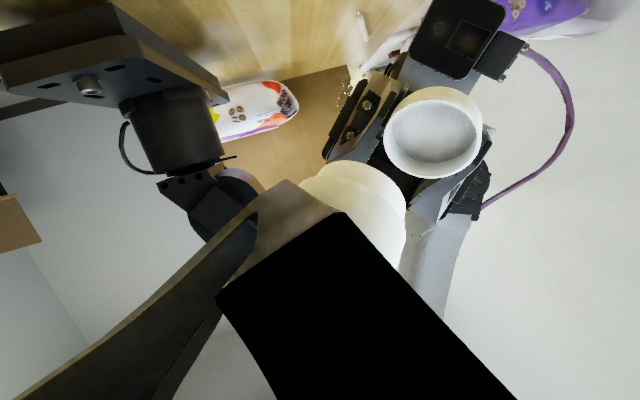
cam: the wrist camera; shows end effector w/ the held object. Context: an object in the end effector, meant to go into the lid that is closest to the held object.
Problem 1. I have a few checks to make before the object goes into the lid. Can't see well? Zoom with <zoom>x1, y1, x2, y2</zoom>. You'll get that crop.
<zoom>180, 30, 460, 310</zoom>
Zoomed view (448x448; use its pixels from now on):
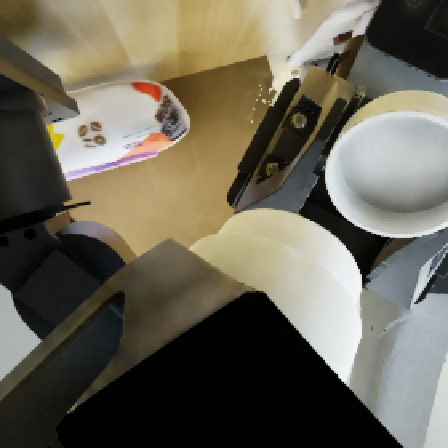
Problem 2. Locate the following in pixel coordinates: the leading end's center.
(285, 268)
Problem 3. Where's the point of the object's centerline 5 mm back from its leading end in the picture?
(275, 287)
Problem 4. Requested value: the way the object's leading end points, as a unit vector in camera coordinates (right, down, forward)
[0.45, -0.70, 0.55]
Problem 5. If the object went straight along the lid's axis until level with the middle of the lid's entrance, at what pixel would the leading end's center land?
(332, 173)
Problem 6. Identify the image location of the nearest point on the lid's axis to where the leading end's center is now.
(365, 287)
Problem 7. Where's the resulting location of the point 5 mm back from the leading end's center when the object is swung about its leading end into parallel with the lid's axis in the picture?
(276, 286)
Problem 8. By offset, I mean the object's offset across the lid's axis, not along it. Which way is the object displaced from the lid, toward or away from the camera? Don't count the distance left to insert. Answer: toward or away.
away
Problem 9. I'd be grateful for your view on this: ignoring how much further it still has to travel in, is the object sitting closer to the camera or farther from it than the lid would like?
farther
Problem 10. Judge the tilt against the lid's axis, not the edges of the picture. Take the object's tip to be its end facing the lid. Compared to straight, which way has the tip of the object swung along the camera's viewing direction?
Toward the camera
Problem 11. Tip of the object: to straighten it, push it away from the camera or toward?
Away
